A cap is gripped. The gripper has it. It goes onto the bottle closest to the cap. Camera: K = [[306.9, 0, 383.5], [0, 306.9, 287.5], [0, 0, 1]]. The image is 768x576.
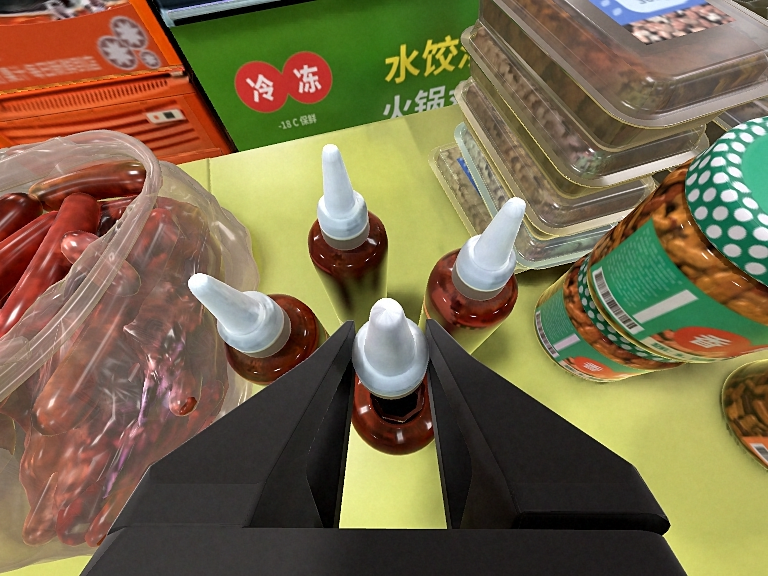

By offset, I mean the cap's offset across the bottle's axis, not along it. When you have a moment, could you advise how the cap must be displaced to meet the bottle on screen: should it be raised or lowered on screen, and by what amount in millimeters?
Lowered, 10 mm
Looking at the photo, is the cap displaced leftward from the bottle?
Yes
